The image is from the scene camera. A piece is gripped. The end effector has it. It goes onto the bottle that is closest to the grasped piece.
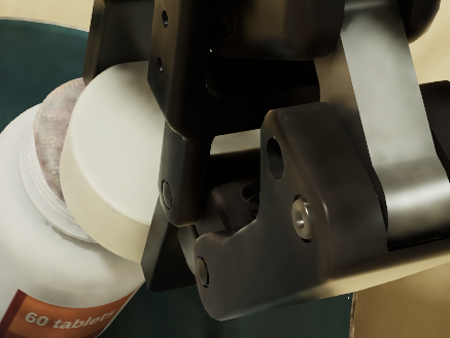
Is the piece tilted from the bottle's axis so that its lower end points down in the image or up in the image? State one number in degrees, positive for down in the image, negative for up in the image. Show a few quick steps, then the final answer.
Lower end at (157, 178)
10 mm back along its center line: (166, 155)
If it were straight, that would be at (170, 159)
The difference has a component of 4.2 px up in the image
At about 4.15 px/mm, that's 4.2 / 4.15 = 1.0 mm
Its top leans asin(1.0 / 10) = 6° that way, so its lower end points down in the image
Final answer: 6
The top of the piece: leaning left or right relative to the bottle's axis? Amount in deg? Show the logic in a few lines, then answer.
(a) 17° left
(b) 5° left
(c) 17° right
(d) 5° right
Lower end at (157, 178)
10 mm back along its center line: (166, 155)
If it were straight, that would be at (170, 159)
The difference has a component of 3.8 px left
At about 4.49 px/mm, that's 3.8 / 4.49 = 0.8 mm
Its top leans asin(0.8 / 10) = 5° that way, so its lower end points right
Final answer: b
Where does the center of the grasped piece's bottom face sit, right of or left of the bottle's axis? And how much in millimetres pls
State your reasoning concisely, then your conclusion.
Lower end at (157, 178), bottle at (114, 145)
Gap along the axis ≈ 3.9 mm
Pushed straight on, it lands at (152, 185)
Its miss has a component of 40.0 px right
Scale that way ≈ 4.31 px/mm
Offset = 40.0 / 4.31 = 9.3 mm
Final answer: right, 9.3 mm
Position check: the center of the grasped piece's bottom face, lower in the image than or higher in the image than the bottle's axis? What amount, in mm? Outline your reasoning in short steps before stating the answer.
Lower end at (157, 178), bottle at (114, 145)
Gap along the axis ≈ 3.9 mm
Pushed straight on, it lands at (152, 185)
Its miss has a component of 34.7 px down in the image
Scale that way ≈ 3.97 px/mm
Offset = 34.7 / 3.97 = 8.7 mm
Final answer: lower, 8.7 mm
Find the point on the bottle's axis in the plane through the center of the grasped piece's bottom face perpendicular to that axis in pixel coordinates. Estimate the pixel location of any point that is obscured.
(118, 137)
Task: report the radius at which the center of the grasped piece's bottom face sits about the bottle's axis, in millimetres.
12.8 mm
